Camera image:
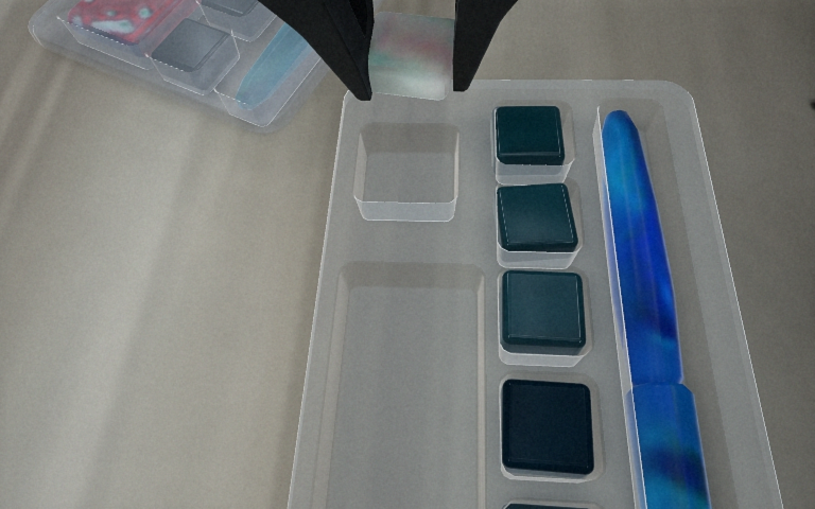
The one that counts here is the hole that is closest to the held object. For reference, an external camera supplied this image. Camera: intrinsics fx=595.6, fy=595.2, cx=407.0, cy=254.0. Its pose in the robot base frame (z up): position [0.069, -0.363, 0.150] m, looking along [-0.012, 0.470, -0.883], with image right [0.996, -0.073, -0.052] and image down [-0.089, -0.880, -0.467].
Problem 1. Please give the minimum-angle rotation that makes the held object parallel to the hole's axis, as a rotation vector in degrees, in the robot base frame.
[1, 0, 0]

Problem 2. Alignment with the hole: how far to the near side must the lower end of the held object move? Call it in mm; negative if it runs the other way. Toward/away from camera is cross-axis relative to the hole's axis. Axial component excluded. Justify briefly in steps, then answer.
Lower end at (411, 71), hole at (407, 161)
Gap along the axis ≈ 30.1 mm
Pushed straight in, it lands at (416, 148)
Its miss has a component of 11.6 px to the far side
Scale that way ≈ 2.83 px/mm
Offset = 11.6 / 2.83 = 4.1 mm
=> 4.1

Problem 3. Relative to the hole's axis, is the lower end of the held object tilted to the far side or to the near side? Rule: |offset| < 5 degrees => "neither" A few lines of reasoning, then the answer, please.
Lower end at (411, 71)
10 mm back along its center line: (408, 38)
If it were straight, that would be at (409, 38)
The difference has a component of 0.4 px to the far side
At about 3.14 px/mm, that's 0.4 / 3.14 = 0.1 mm
Its upper end leans asin(0.1 / 10) = 1° that way, so its lower end points to the near side
=> neither

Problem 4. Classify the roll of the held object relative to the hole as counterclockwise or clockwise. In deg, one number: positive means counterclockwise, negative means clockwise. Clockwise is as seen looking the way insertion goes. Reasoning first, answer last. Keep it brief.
Across its lower end, its midline runs from (370, 66) to (453, 76)
Matched to the hole, that would run from (369, 71) to (453, 71)
So it's rolled about 9° clockwise
=> -9

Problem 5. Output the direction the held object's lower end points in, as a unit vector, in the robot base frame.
[0.01, -0.01, -1.00]

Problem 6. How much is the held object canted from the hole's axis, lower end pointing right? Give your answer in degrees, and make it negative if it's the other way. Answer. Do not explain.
0

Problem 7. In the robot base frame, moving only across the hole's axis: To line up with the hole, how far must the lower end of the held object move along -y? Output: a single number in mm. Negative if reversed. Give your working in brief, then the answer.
Move right ≈ -2.8 mm, along [1.00, -0.02, 0.00]
Move to the far side ≈ -4.1 mm, along [0.02, 1.00, 0.00]
y: -2.8 × -0.02 + -4.1 × 1.0 = -4.0 mm
=> 4.0

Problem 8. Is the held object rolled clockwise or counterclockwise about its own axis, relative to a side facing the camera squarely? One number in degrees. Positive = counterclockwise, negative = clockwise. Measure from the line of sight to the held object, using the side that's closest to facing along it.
-15
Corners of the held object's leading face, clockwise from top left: (379, 39), (460, 48), (446, 105), (360, 94)
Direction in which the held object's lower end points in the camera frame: [0.06, 0.48, 0.88]
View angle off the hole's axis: 37 degrees
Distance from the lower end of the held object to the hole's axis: 5.0 mm
